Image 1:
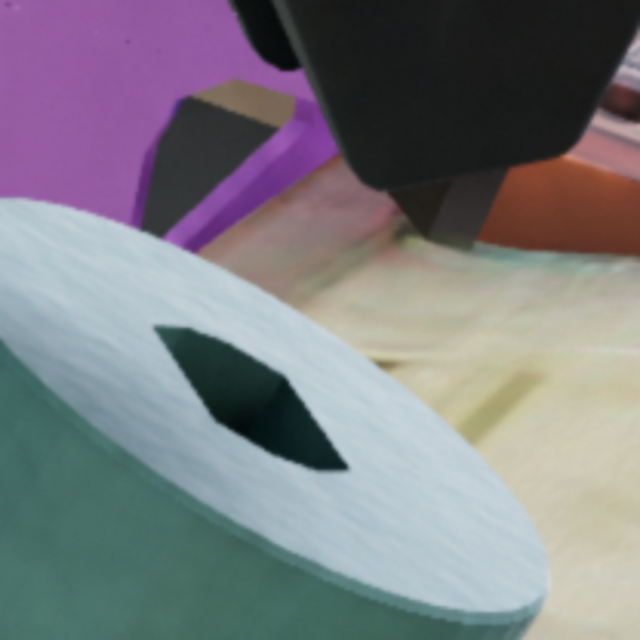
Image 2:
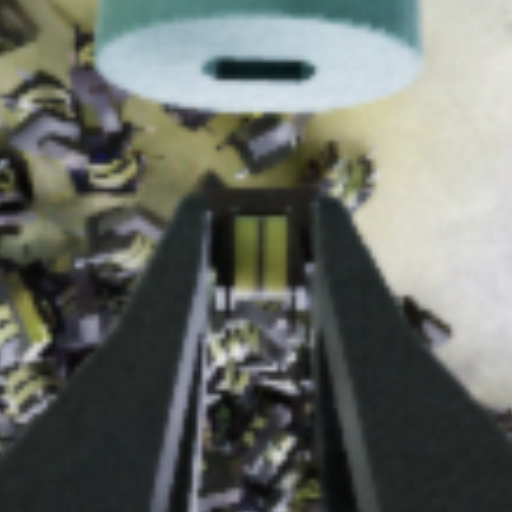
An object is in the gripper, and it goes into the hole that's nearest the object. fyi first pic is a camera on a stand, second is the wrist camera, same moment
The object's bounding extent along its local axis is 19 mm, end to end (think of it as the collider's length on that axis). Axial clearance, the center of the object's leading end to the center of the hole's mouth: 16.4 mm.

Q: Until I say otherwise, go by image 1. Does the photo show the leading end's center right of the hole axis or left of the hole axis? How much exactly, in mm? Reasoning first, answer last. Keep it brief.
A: Leading end at (401, 187), hole at (250, 397)
Gap along the axis ≈ 16.4 mm
Pushed straight in, it lands at (270, 400)
Its miss has a component of 17.9 px right
Scale that way ≈ 15.78 px/mm
Offset = 17.9 / 15.78 = 1.1 mm
Final answer: Right, 1.1 mm
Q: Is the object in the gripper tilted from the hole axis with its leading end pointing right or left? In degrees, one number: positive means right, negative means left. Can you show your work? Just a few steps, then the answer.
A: Leading end at (401, 187)
10 mm back along its center line: (464, 48)
If it were straight, that would be at (483, 55)
The difference has a component of 19.4 px left
At about 16.04 px/mm, that's 19.4 / 16.04 = 1.2 mm
Its tail end leans asin(1.2 / 10) = 7° that way, so its leading end points right
Final answer: 7
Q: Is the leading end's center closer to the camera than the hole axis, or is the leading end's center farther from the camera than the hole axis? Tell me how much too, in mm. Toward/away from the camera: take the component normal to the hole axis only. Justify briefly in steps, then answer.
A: Image 1: leading end at (401, 187), hole at (250, 397)
Image 2: leading end at (261, 191), hole at (259, 70)
Let g be the gap along the axis, d the offset away from image 1's camera, and s the offset to the right in image 1
s ≈ 1.1 mm
In image 1 it looks 16.1 mm out along the axis: 0.95 g + 0.3 d = 16.1
In image 2 it looks 0.7 mm across the axis (right is positive): 0.82 d - 0.57 s = 0.7
Solving: g = 16.4 mm, d = 1.6 mm
Final answer: Farther, 1.6 mm
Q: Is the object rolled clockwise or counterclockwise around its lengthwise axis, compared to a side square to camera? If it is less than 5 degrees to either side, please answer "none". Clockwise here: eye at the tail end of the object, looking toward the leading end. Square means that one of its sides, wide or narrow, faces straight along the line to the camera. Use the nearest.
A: Counterclockwise
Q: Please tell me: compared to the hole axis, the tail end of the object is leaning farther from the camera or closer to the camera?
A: Closer
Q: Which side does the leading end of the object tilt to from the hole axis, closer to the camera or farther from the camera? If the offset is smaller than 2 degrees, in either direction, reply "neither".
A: Farther
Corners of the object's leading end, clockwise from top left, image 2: (204, 187), (318, 188), (317, 196), (205, 195)
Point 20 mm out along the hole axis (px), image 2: (255, 216)
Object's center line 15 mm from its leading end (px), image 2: (260, 304)
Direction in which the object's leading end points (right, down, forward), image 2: [-0.01, -0.86, 0.50]
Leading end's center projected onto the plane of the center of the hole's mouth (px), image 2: (264, 74)
